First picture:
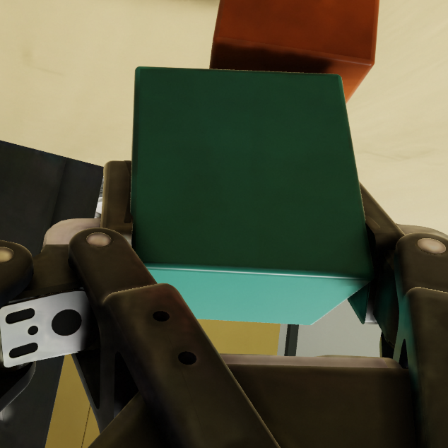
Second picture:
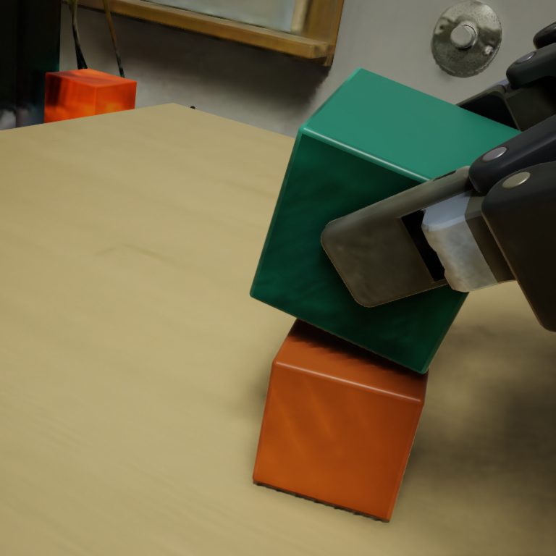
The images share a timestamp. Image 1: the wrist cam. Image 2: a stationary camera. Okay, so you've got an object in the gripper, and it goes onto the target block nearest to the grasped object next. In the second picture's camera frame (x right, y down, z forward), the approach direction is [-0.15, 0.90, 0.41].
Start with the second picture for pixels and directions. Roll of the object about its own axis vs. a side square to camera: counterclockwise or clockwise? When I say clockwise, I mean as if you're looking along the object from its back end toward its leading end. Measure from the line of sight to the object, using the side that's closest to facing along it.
Clockwise

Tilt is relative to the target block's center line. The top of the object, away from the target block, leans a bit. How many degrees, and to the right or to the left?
8.6° to the right

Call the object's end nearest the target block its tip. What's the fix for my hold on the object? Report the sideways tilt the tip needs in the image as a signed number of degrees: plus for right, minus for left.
8.6°

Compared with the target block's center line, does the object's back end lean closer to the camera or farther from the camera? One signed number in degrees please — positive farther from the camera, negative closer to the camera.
-10.6

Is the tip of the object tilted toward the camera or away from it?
away

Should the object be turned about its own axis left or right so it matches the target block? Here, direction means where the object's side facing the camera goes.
Right

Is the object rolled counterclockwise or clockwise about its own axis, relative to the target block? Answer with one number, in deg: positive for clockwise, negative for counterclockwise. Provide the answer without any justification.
3.4

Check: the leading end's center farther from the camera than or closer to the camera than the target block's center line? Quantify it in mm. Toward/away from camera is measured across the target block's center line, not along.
Farther, 13.6 mm

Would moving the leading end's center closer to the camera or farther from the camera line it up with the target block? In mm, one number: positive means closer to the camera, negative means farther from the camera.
13.6

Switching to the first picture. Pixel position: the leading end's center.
(223, 116)

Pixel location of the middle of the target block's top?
(280, 83)

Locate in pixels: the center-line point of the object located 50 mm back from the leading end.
(231, 300)

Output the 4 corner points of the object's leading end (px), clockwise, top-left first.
(135, 63), (344, 72), (294, 157), (130, 150)

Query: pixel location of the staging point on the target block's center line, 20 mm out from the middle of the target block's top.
(270, 152)

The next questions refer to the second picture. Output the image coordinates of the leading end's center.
(358, 287)

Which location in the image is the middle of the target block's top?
(359, 345)

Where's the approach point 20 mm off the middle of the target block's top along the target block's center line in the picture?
(374, 278)

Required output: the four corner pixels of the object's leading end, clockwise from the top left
(307, 214), (454, 278), (423, 378), (246, 297)

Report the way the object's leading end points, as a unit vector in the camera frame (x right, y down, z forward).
[-0.26, 0.77, 0.58]

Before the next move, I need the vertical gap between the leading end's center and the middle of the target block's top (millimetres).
10.6 mm

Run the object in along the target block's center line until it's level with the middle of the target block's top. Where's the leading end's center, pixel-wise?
(351, 320)

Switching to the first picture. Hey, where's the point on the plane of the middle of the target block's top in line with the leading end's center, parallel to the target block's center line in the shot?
(229, 81)

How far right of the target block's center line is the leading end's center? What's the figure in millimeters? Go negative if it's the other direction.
-13.6
